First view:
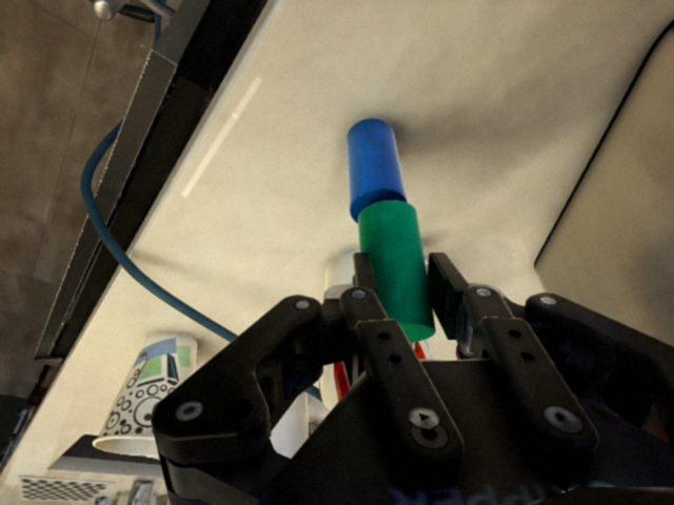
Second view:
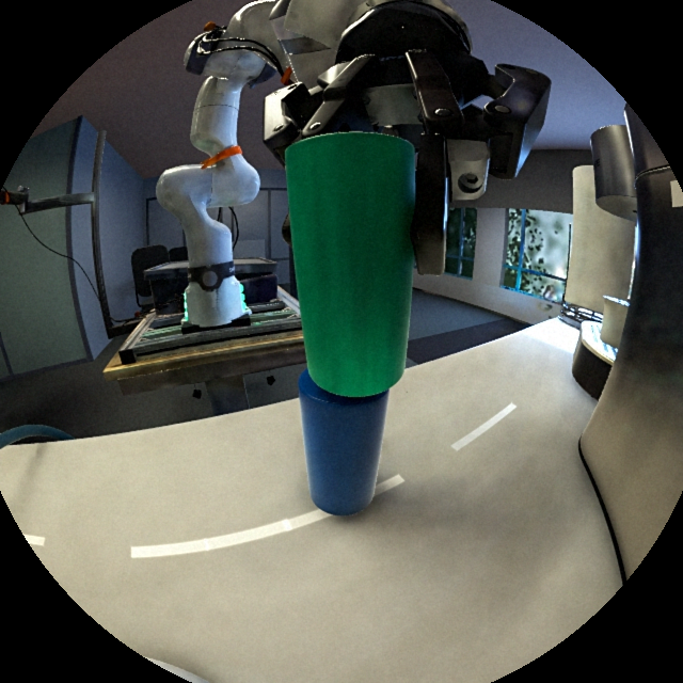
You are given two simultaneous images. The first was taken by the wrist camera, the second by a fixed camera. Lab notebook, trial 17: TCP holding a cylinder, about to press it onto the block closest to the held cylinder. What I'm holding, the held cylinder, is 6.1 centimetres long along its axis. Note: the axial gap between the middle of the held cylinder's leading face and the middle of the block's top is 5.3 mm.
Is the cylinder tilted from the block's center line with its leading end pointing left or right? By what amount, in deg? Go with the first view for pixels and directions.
1.1° right
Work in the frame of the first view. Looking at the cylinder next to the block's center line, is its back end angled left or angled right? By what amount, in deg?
1.1° left
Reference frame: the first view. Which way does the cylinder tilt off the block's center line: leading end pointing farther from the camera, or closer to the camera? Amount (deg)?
9.7° closer
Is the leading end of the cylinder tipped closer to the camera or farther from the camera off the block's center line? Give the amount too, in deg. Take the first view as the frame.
9.7° closer
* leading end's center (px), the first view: (387, 217)
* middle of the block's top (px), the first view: (378, 210)
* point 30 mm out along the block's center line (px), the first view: (384, 256)
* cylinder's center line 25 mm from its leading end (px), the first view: (392, 261)
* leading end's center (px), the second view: (356, 364)
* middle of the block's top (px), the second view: (344, 377)
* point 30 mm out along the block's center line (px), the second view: (346, 283)
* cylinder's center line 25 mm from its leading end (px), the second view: (354, 286)
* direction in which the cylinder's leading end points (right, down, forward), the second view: [0.05, 0.86, 0.51]
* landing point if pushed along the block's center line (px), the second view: (355, 379)
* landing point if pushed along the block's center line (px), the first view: (386, 209)
